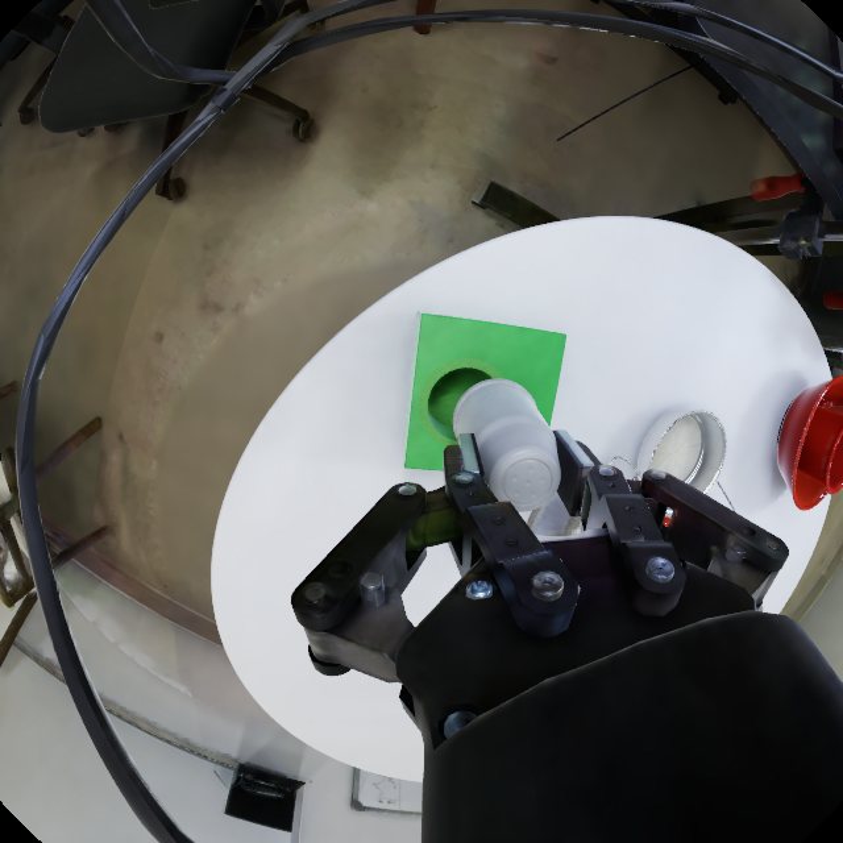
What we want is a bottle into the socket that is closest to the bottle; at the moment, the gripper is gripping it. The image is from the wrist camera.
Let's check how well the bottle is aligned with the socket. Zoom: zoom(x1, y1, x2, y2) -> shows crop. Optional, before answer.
zoom(400, 320, 610, 530)
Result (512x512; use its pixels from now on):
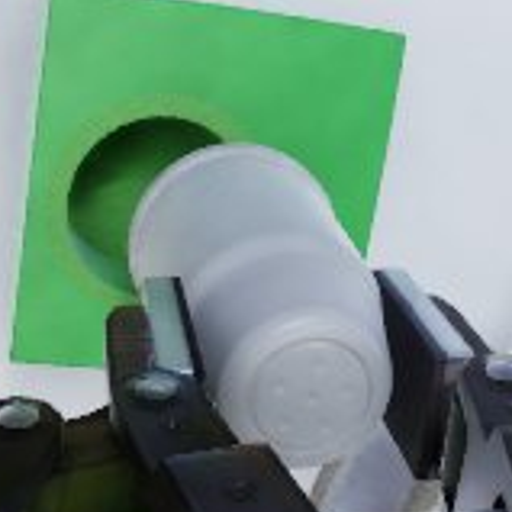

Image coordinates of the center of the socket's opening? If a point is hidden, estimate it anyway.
[159, 209]

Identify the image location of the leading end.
[232, 243]

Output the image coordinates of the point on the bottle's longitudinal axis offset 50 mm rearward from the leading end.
[280, 338]

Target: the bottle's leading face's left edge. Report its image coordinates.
[127, 243]

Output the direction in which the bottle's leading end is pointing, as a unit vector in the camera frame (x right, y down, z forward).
[0.01, -0.33, 0.95]

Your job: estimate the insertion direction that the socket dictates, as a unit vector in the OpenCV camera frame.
[-0.07, -0.30, 0.95]

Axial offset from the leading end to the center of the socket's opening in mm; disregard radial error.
Can't tell exactly from this far: roughly 16 to 41 mm. A closer look would help.

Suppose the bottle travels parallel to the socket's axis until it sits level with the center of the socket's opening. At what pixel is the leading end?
[198, 204]

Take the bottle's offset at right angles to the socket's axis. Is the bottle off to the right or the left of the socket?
It's off to the right.

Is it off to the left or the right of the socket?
right

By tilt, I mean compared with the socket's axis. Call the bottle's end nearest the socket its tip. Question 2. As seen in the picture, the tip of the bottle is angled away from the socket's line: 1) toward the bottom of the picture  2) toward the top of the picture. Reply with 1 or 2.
2

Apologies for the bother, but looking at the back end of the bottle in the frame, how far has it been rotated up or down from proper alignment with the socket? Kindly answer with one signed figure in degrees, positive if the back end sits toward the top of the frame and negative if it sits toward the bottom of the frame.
-1.6°

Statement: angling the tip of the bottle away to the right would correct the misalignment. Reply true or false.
false

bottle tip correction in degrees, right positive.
-4.8
